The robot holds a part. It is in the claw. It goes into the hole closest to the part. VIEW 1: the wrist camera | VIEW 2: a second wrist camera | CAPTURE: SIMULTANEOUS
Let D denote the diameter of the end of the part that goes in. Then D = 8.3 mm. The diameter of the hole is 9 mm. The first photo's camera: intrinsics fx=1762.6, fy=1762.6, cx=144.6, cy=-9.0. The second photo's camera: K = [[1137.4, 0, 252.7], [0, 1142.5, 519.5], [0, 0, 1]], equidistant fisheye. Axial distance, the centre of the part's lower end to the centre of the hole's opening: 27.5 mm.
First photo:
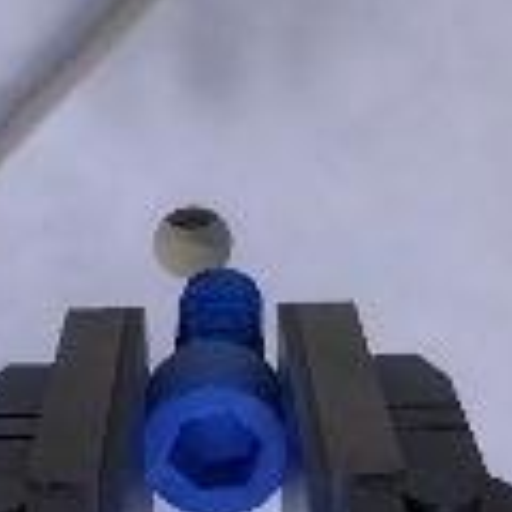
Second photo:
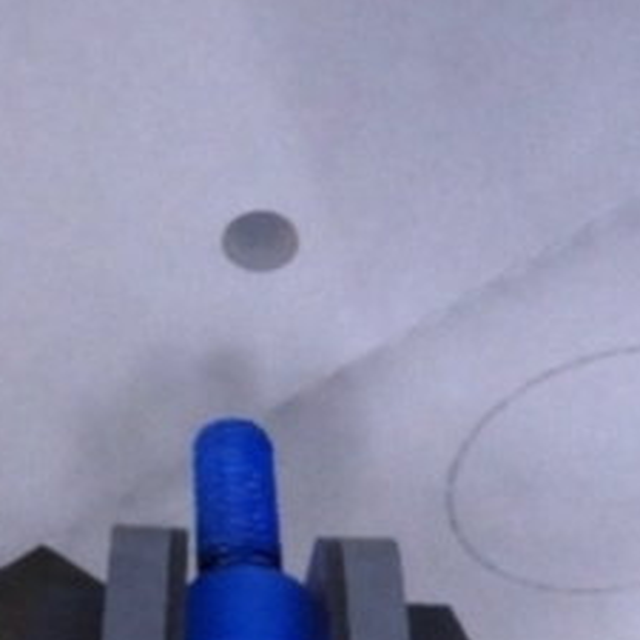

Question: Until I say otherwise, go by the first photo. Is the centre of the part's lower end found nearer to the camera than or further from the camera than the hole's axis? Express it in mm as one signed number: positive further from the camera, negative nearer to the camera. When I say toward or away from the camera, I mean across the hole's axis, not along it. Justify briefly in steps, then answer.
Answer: The first photo: leading end at (221, 303), hole at (192, 243)
The second photo: leading end at (232, 444), hole at (260, 242)
Let g be the gap along the axis, d the offset away from the first photo's camera, and s the offset to the right in the first photo
s ≈ 2.6 mm
In the first photo it looks 5.9 mm out along the axis: 0.41 g + 0.91 d - 0.01 s = 5.9
In the second photo it looks 21.0 mm out along the axis: 0.6 g - 0.8 d - 0.05 s = 21.0
Solving: g = 27.4 mm, d = -5.8 mm
So: -5.8

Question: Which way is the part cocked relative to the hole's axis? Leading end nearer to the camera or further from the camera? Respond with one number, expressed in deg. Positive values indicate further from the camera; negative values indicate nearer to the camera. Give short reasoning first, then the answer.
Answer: Leading end at (221, 303)
20 mm back along its center line: (215, 404)
If it were straight, that would be at (230, 405)
The difference has a component of 1.9 px nearer to the camera
At about 10.16 px/mm, that's 1.9 / 10.16 = 0.2 mm
Its back end leans asin(0.2 / 20) = 1° that way, so its leading end points further from the camera
So: 1

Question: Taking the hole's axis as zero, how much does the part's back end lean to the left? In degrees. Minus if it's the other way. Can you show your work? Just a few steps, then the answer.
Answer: Leading end at (221, 303)
20 mm back along its center line: (215, 404)
If it were straight, that would be at (230, 405)
The difference has a component of 14.6 px to the left
At about 11.37 px/mm, that's 14.6 / 11.37 = 1.3 mm
Its back end leans asin(1.3 / 20) = 4° that way, so its leading end points to the right
So: 4
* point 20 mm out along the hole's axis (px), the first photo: (197, 324)
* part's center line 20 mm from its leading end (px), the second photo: (243, 602)
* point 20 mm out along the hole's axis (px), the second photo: (260, 356)
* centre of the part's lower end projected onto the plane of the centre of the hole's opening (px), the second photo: (236, 280)
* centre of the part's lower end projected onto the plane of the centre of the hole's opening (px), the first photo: (211, 194)
